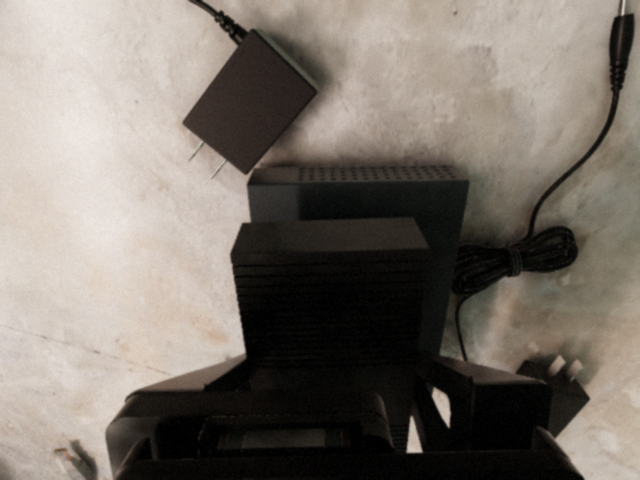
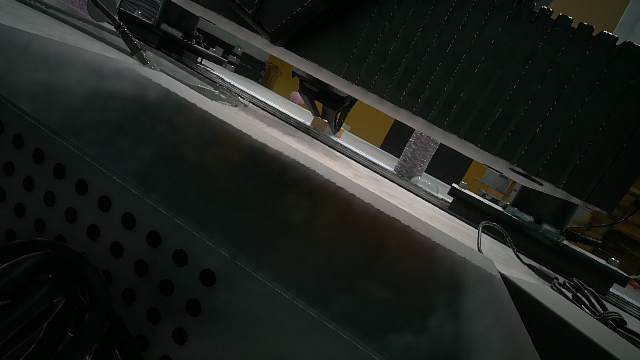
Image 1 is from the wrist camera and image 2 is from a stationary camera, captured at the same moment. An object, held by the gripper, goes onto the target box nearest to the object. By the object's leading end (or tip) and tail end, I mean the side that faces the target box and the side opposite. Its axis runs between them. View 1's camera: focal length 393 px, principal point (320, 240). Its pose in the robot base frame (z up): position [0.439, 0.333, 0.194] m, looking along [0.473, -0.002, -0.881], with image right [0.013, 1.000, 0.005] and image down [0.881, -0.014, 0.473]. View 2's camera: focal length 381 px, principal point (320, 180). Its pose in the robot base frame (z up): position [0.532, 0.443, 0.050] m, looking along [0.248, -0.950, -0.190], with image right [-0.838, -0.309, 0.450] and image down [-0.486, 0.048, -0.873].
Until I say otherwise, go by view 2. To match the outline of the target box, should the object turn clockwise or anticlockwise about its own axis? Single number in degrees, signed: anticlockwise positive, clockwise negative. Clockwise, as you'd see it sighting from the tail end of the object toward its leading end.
-1
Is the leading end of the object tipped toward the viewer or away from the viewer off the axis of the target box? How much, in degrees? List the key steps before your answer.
If it were straight, the object would be seen about 92° from end-on
It's seen about 92° from end-on
Its tail end leans 92 - 92 = 0°
Final answer: 0°
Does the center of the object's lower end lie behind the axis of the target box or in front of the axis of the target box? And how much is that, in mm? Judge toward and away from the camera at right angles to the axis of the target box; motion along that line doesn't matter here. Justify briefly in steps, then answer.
View 2: leading end at (314, 74), target box at (243, 151)
View 1: leading end at (330, 353), target box at (353, 321)
Let g be the gap along the axis, d the offset away from view 2's camera, and s the offset to the right in view 2
s ≈ 8.7 mm
In view 2 it looks 28.8 mm out along the axis: 0.98 g + 0.21 d - 0.01 s = 28.8
In view 1 it looks -12.6 mm across the axis (right is positive): -0.95 d - 0.3 s = -12.6
Solving: g = 27.2 mm, d = 10.5 mm
Final answer: Behind, 10.5 mm
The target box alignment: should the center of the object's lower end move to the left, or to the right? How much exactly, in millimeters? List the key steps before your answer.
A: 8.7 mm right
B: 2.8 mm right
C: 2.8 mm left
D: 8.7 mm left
Leading end at (314, 74), target box at (243, 151)
Gap along the axis ≈ 27.3 mm
Pushed straight on, it lands at (274, 157)
Its miss has a component of 30.7 px to the right
Scale that way ≈ 3.52 px/mm
Offset = 30.7 / 3.52 = 8.7 mm
Final answer: D
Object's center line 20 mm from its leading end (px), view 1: (332, 386)
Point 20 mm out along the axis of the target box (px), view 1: (356, 347)
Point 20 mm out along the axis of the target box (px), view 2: (274, 83)
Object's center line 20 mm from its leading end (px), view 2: (347, 8)
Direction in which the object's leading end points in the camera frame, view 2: [-0.46, 0.87, 0.20]
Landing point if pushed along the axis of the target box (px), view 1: (329, 316)
